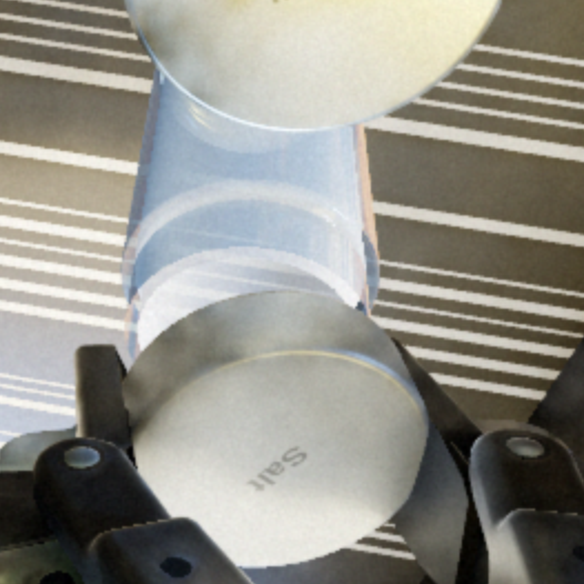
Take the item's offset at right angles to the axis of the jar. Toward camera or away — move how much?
3.1 mm toward the camera.

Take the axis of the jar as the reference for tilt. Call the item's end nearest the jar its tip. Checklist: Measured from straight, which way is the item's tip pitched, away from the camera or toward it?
The tip is pitched 8° away from the camera.

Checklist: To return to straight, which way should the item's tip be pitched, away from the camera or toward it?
The tip should be pitched 8° toward the camera.

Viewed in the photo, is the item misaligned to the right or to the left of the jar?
Right

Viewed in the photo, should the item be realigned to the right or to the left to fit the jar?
Left

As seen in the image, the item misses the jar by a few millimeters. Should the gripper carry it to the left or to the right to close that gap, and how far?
To the left, 2.5 mm

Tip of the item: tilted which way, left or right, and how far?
11° to the left

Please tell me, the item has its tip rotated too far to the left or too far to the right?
Too far to the left.
